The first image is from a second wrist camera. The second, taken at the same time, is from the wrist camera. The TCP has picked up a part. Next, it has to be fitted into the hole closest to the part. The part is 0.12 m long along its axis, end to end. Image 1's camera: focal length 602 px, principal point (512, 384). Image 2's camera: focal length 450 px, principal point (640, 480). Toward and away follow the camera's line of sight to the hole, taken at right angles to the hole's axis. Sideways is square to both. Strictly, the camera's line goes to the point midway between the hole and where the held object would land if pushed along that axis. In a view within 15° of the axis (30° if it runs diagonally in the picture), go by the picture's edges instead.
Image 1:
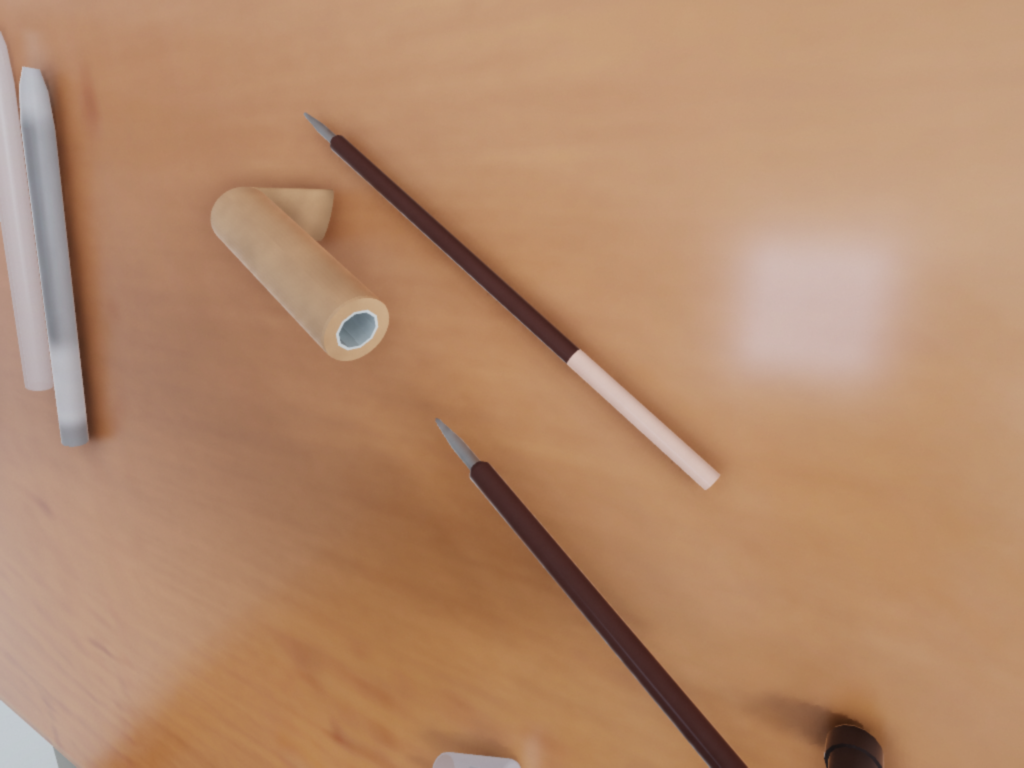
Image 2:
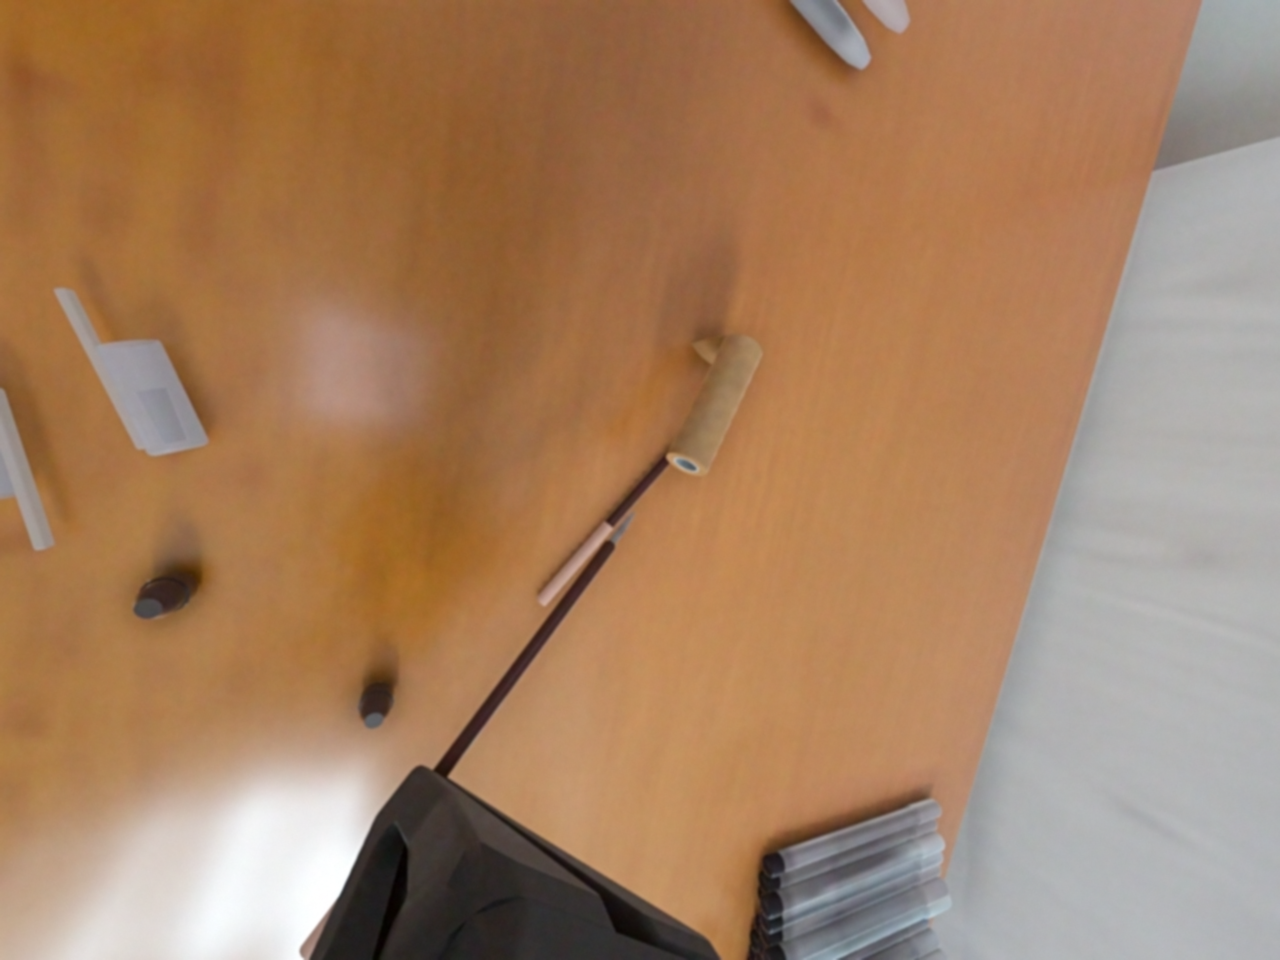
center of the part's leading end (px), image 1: (435, 418)
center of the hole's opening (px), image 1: (357, 330)
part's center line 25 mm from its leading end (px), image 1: (531, 532)
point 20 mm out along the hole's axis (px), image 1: (426, 397)
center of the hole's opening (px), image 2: (686, 464)
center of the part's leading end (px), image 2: (634, 511)
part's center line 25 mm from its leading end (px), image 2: (581, 583)
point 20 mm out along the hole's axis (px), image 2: (657, 524)
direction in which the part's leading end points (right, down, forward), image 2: [0.58, -0.76, 0.28]
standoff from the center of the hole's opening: 19.3 mm
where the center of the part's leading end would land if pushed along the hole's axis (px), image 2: (663, 455)
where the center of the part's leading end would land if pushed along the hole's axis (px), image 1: (372, 354)

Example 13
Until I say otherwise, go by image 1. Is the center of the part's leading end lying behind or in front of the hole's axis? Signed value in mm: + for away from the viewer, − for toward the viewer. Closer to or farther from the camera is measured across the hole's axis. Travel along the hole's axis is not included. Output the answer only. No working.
7.4

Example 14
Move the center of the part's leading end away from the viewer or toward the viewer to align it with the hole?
toward

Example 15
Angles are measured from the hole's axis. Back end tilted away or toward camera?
away

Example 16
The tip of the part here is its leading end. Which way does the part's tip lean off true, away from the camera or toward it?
Toward

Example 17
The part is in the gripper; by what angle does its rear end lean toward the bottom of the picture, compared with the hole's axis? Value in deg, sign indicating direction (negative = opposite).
4

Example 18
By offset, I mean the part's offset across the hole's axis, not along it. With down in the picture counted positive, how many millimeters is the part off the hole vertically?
1.2 mm

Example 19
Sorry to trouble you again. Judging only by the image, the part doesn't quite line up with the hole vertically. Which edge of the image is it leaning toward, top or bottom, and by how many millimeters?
Bottom, 1.2 mm

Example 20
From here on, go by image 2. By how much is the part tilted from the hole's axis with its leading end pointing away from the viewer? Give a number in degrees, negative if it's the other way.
1
